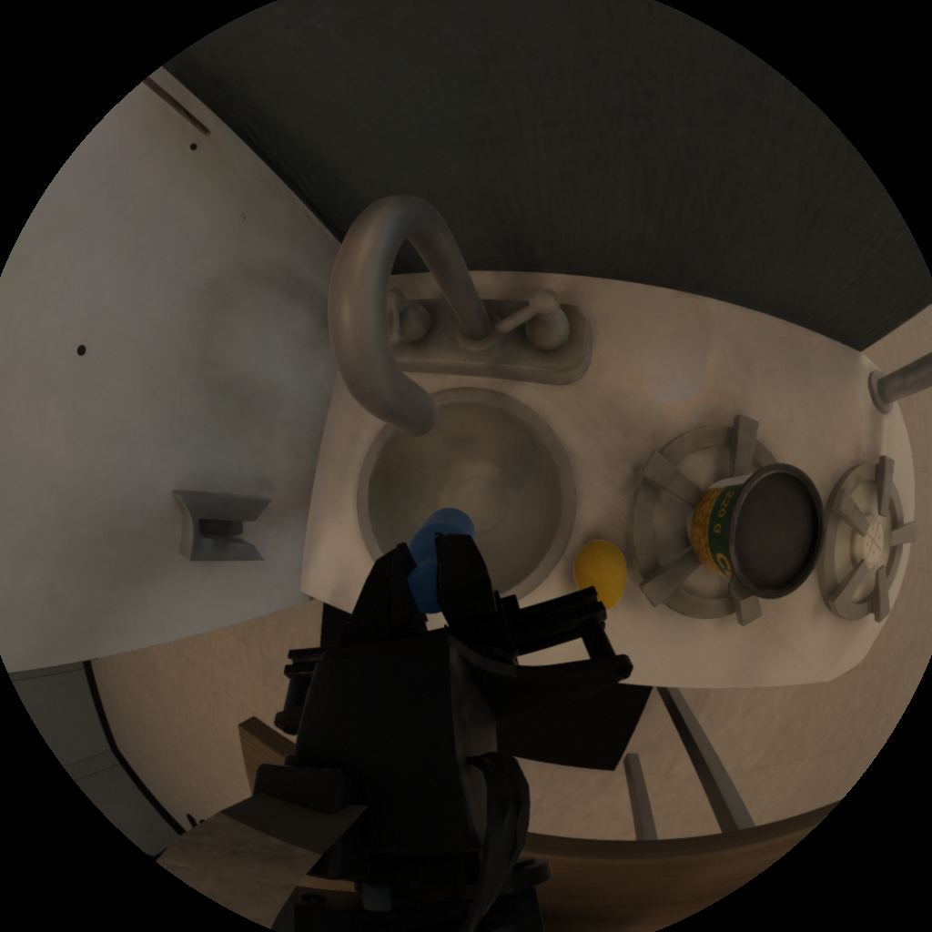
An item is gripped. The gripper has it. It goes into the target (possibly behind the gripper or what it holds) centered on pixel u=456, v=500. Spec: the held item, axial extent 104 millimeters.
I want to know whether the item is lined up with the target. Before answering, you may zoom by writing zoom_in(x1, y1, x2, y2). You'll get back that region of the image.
zoom_in(210, 250, 690, 730)
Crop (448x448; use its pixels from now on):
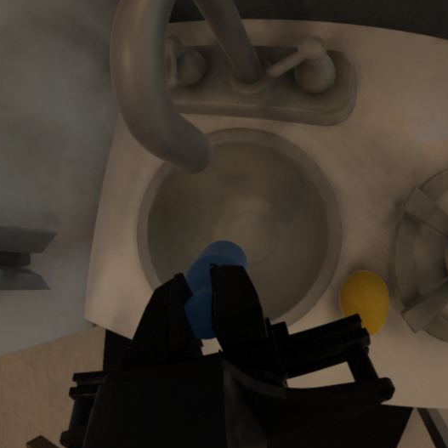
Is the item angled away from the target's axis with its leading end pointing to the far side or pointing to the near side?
Far side
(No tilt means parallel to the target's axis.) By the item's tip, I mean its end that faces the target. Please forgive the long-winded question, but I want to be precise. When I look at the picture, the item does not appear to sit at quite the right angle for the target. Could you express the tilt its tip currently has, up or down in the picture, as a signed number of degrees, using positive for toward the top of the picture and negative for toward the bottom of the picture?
+8°
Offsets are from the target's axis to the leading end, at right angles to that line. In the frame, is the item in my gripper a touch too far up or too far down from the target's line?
down
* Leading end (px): (223, 263)
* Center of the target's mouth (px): (229, 233)
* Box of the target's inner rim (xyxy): [146, 140, 327, 327]
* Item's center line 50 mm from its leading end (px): (216, 282)
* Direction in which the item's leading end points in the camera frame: [0.02, 0.00, 1.00]
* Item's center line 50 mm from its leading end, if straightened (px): (194, 270)
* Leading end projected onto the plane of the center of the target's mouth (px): (230, 262)
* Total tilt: 15 deg
